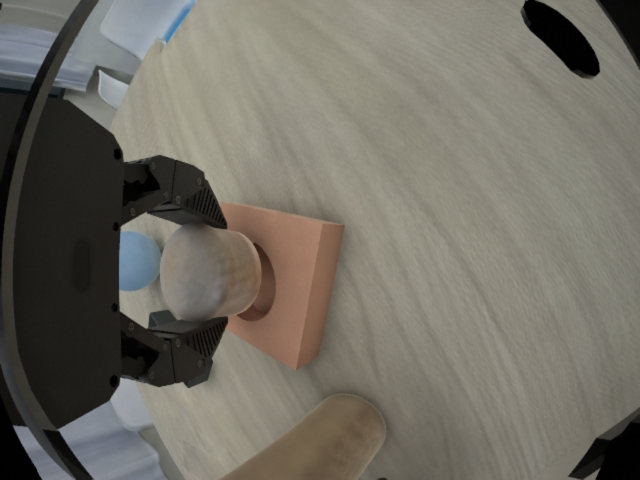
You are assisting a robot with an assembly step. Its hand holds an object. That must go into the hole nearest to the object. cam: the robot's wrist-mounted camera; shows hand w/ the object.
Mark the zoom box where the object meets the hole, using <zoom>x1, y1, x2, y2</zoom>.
<zoom>140, 200, 310, 370</zoom>
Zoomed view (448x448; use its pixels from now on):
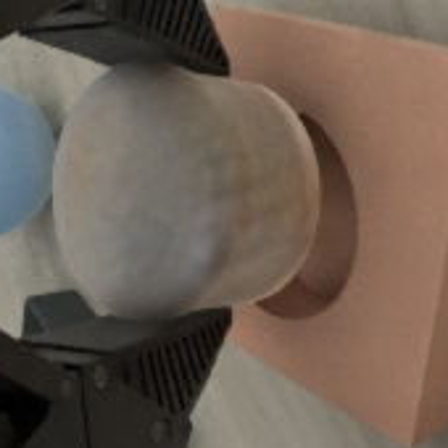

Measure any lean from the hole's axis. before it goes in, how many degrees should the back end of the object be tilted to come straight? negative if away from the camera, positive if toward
-9°

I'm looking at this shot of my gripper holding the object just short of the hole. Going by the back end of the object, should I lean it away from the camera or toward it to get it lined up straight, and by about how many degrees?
Away from the camera, 9°

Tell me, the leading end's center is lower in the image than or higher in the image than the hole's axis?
higher

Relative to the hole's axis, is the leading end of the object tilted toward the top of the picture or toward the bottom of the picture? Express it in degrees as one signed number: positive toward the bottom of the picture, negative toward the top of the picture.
5

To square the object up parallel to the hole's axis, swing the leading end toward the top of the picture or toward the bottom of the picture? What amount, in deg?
up, 5°

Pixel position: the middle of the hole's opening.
(276, 213)

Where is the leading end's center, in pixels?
(233, 192)

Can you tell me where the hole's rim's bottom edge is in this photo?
(294, 320)

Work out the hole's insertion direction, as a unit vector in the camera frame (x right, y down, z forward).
[0.53, -0.01, 0.85]

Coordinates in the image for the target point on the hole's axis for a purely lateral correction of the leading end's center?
(235, 219)

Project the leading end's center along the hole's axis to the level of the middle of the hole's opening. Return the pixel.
(274, 187)

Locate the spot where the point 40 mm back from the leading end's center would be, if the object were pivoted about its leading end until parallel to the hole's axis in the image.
(115, 206)

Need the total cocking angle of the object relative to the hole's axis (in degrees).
11°
